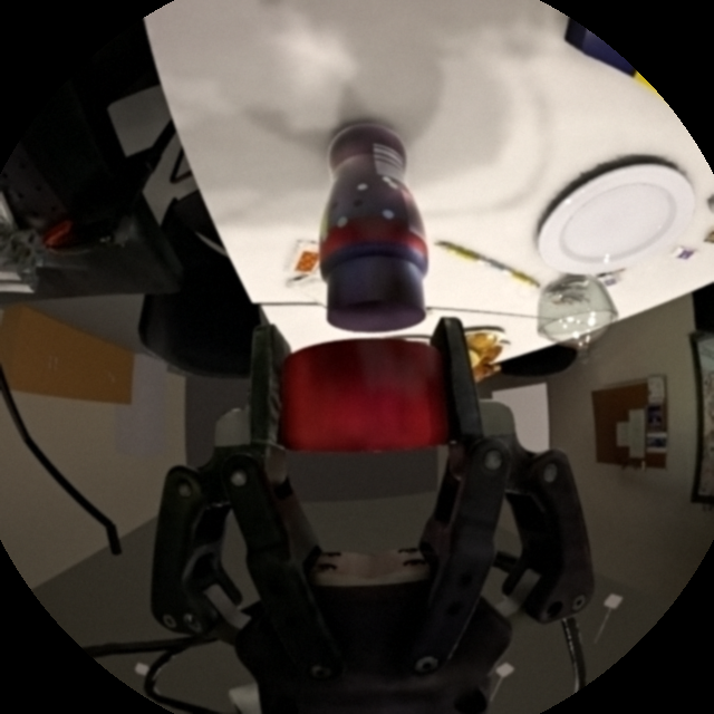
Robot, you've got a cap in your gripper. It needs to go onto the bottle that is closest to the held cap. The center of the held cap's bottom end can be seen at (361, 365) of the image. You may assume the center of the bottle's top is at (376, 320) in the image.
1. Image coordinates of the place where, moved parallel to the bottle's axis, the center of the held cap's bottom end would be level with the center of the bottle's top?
(359, 302)

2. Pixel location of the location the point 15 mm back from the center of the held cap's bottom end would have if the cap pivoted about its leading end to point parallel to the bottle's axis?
(363, 410)

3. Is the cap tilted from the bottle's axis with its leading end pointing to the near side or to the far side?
far side

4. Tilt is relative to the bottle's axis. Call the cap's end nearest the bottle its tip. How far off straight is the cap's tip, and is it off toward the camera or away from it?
6°, away from the camera

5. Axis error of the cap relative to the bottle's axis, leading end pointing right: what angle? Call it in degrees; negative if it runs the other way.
0

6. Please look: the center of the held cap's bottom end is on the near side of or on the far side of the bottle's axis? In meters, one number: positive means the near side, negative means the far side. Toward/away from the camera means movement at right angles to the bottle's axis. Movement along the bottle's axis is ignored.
+0.0202

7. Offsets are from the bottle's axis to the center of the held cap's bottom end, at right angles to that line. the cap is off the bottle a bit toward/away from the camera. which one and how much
toward, 20.2 mm

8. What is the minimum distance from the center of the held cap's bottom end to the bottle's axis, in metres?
0.0211
